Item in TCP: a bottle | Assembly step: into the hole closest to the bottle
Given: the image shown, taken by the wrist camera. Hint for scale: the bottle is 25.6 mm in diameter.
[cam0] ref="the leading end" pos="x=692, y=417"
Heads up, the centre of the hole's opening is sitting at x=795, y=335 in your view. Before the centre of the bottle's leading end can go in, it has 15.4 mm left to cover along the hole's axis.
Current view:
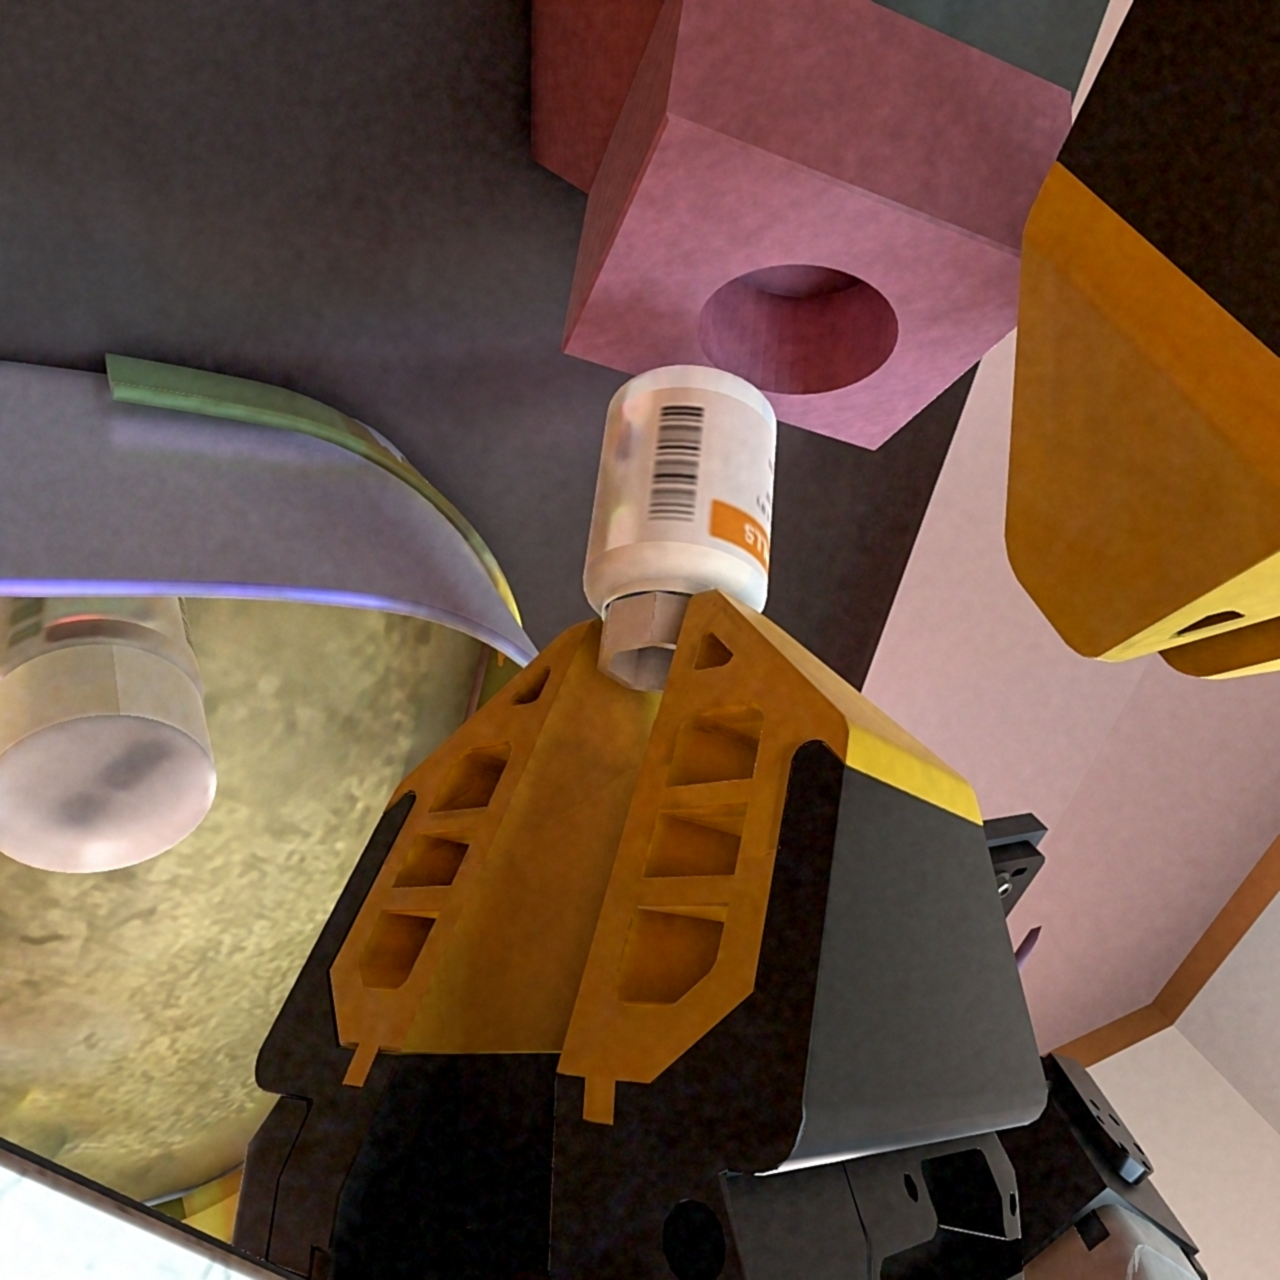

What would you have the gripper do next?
Swing the bottle's tail end 4° further from the camera, pivoting on its leading end. Move the bottle 14.5 mm to the right. Then push it straight in.
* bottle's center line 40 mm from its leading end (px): x=667, y=657
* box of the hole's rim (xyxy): [696, 265, 898, 394]
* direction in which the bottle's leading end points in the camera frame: [0.11, -0.91, 0.41]
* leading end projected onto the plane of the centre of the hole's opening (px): x=702, y=334
